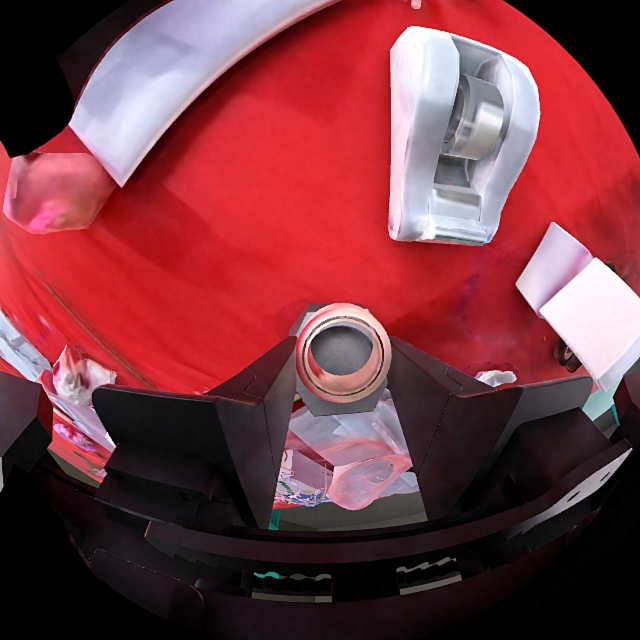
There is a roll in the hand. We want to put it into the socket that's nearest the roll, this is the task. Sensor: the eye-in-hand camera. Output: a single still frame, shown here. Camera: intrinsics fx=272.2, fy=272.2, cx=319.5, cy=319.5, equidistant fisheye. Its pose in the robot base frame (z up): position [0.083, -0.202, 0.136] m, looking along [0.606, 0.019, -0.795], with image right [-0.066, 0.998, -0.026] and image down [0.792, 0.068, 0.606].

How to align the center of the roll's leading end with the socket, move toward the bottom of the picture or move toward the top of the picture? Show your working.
Leading end at (341, 345), socket at (341, 363)
Gap along the axis ≈ 18.4 mm
Pushed straight in, it lands at (338, 344)
Its miss has a component of 18.7 px toward the top of the picture
Scale that way ≈ 2.01 px/mm
Offset = 18.7 / 2.01 = 9.3 mm
Answer: down

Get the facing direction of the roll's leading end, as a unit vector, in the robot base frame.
[0.47, 0.05, -0.88]

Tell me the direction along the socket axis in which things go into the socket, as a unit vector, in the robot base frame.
[0.66, 0.00, -0.75]

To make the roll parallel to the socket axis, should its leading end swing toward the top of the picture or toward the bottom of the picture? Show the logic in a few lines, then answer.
Leading end at (341, 345)
10 mm back along its center line: (343, 351)
If it were straight, that would be at (344, 346)
The difference has a component of 5.8 px toward the bottom of the picture
At about 2.54 px/mm, that's 5.8 / 2.54 = 2.3 mm
Its rear end leans asin(2.3 / 10) = 13° that way, so its leading end points toward the top of the picture
Answer: down

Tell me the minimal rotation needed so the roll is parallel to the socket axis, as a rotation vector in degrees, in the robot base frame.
[-2, -13, -2]
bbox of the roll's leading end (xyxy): [300, 302, 383, 384]
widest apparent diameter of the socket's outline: 75 px
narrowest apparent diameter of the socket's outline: 73 px
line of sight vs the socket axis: 8°
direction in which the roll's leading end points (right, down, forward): [0.04, -0.16, 0.99]
